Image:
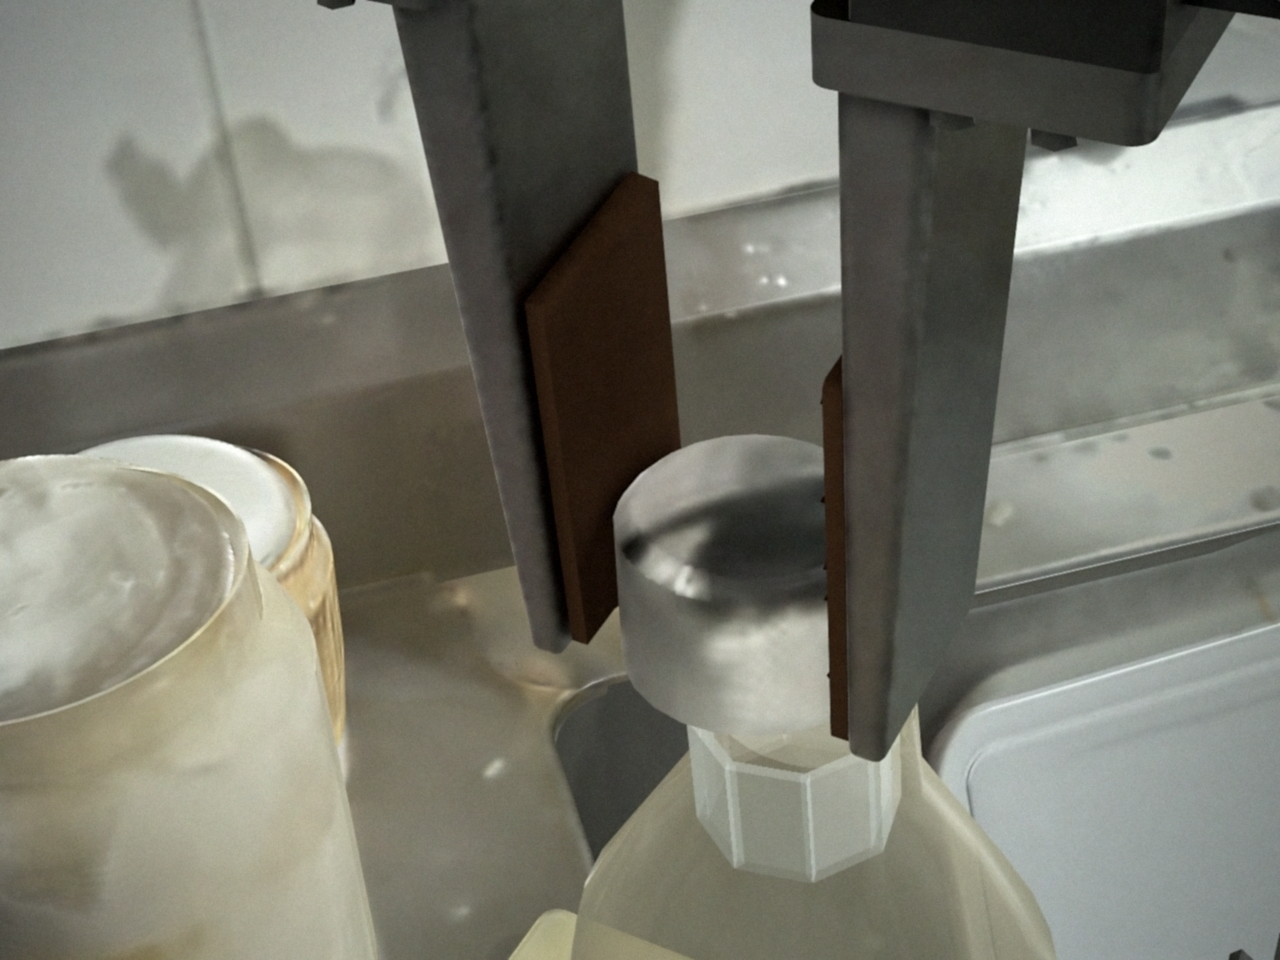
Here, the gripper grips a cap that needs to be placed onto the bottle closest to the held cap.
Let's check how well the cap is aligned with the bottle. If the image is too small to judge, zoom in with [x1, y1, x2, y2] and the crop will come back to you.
[520, 280, 1050, 810]
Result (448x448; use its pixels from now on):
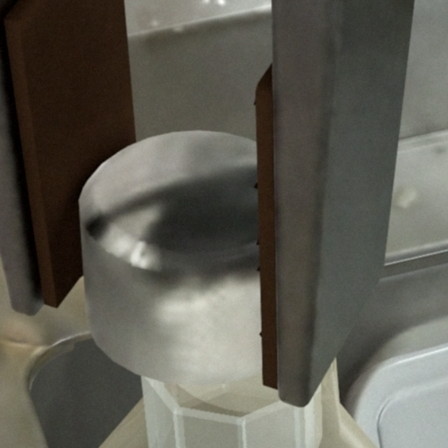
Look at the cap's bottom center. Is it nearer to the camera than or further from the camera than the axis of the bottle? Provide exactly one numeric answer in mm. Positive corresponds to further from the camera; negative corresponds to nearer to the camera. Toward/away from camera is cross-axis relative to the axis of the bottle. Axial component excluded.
-0.3
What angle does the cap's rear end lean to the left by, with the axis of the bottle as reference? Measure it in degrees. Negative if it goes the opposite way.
-2
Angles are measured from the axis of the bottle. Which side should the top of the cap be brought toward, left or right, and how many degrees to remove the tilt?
Left, 2°
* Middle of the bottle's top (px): (230, 361)
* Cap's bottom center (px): (197, 308)
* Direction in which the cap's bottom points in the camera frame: [0.04, 0.81, 0.58]
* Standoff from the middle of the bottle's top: 10.1 mm
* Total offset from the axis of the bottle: 4.2 mm
